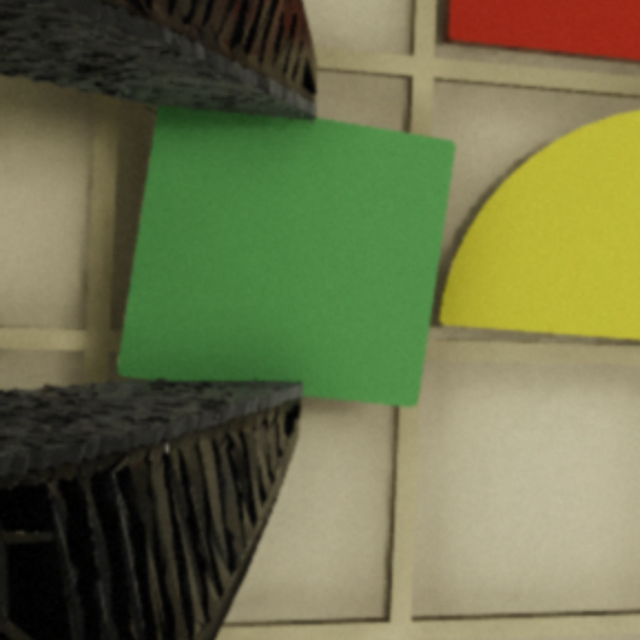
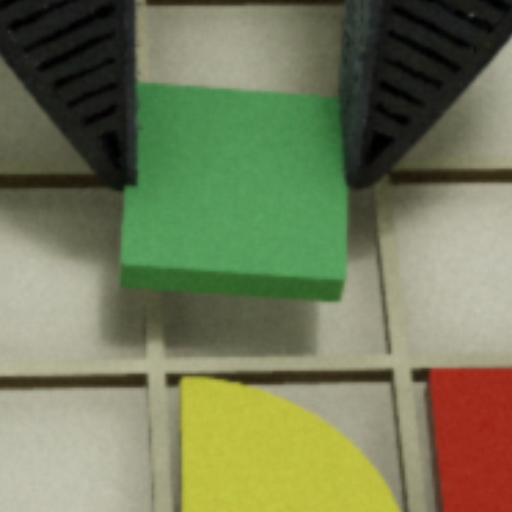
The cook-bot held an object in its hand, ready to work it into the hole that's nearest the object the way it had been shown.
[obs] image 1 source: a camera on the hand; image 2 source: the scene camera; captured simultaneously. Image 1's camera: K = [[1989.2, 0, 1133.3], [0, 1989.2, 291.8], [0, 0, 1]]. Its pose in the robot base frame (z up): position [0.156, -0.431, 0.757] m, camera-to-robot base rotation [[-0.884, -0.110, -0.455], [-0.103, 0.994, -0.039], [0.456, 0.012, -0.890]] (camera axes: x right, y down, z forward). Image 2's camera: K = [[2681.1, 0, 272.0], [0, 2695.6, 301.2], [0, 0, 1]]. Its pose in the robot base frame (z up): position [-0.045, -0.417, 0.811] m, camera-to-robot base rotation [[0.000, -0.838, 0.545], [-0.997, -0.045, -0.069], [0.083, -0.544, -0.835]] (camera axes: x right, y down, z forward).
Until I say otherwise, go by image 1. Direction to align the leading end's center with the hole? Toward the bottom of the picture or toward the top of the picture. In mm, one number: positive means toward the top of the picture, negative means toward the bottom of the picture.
+5.8

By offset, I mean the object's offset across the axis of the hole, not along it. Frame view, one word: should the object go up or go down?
up

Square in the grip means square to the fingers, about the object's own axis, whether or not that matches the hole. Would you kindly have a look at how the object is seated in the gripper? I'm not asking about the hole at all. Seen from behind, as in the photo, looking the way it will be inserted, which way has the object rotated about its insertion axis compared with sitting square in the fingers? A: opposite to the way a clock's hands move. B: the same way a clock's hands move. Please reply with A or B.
B

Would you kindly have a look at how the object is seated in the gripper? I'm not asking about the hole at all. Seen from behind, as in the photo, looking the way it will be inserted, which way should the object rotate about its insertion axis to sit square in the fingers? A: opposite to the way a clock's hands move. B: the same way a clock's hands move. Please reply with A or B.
A

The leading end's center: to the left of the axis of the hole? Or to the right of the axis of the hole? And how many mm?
right, 1.0 mm

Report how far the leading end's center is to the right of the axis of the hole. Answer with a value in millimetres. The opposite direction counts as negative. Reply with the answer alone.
+1.0
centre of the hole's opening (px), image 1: (266, 199)
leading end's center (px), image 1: (288, 254)
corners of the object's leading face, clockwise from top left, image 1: (159, 95), (448, 143), (410, 404), (115, 373)
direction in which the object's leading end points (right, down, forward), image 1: [-0.47, -0.01, 0.88]
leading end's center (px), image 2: (234, 202)
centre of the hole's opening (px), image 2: (271, 262)
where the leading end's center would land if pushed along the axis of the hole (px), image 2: (225, 271)
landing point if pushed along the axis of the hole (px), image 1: (276, 255)

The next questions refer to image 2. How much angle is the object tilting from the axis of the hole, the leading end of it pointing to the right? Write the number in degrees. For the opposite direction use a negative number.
0
